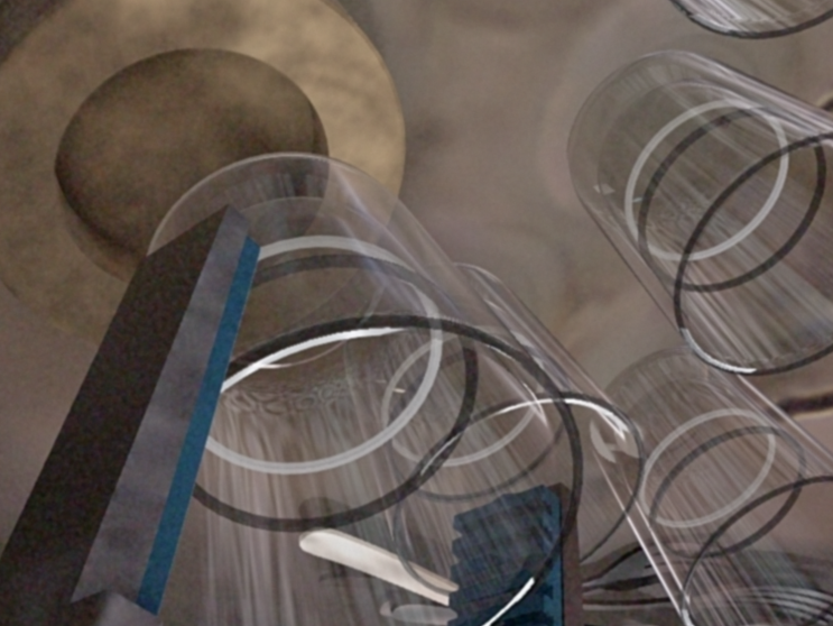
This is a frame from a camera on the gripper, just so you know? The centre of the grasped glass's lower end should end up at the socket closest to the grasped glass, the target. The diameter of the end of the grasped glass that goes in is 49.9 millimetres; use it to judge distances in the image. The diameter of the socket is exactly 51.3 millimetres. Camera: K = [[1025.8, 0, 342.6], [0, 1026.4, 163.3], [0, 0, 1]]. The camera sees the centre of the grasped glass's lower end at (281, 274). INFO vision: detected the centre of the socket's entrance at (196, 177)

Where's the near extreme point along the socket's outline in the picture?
(152, 55)
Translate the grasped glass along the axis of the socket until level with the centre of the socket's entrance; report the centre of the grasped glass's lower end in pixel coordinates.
(254, 205)
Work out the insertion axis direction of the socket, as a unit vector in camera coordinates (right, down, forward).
[-0.26, -0.44, 0.86]
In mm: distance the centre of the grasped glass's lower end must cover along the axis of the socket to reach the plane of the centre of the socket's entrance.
24.6 mm
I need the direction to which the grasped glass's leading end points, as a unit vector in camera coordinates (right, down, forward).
[-0.21, -0.40, 0.89]
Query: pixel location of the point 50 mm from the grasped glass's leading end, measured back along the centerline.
(341, 466)
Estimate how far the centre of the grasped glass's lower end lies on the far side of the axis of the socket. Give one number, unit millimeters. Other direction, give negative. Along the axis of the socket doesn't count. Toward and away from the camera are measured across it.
9.9
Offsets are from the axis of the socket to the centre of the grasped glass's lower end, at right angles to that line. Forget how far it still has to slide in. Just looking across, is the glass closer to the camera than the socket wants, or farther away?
farther away
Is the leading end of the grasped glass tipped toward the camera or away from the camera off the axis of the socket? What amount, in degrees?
Away, 4°
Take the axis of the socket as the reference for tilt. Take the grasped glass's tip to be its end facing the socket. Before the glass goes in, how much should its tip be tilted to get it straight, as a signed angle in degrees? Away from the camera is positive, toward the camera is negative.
-4°
